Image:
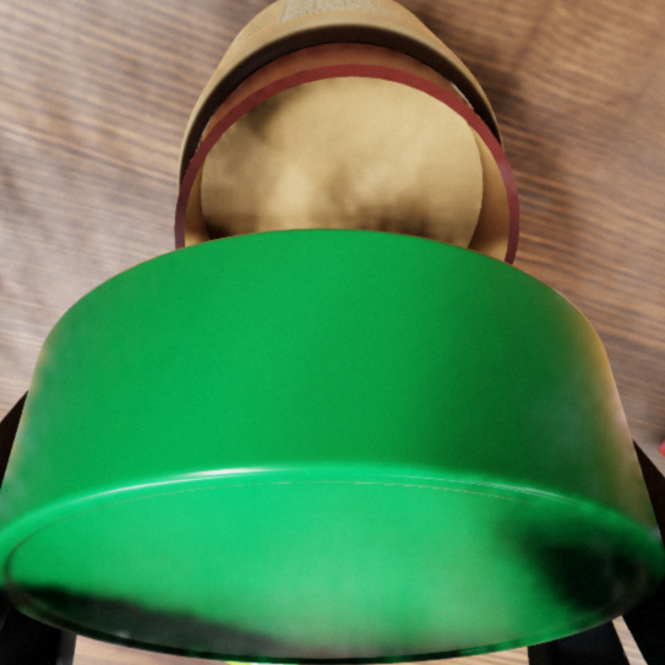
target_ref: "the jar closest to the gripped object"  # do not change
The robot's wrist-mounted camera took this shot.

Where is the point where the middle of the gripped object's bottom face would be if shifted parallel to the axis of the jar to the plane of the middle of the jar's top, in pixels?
x=316, y=271
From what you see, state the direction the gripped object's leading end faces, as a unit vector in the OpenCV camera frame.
[0.01, -0.82, 0.58]
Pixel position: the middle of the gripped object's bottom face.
x=319, y=429
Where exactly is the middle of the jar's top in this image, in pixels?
x=345, y=250
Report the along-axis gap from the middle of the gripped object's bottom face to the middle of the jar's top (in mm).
41.8
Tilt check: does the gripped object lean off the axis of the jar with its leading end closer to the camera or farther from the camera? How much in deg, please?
19° closer
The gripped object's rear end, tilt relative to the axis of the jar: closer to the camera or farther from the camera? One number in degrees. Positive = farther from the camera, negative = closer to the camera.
19
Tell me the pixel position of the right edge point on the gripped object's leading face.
x=596, y=420
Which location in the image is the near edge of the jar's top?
x=335, y=62
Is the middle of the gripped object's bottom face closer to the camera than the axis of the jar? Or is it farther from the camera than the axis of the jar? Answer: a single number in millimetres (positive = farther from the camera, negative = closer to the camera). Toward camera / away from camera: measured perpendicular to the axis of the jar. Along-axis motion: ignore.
3.6
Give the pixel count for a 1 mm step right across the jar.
5.8
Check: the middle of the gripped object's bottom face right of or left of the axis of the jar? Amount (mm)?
5.4 mm left
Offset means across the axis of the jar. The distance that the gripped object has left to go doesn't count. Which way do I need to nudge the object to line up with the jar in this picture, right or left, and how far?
Right, 5.4 mm
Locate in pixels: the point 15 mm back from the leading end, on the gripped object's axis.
x=320, y=551
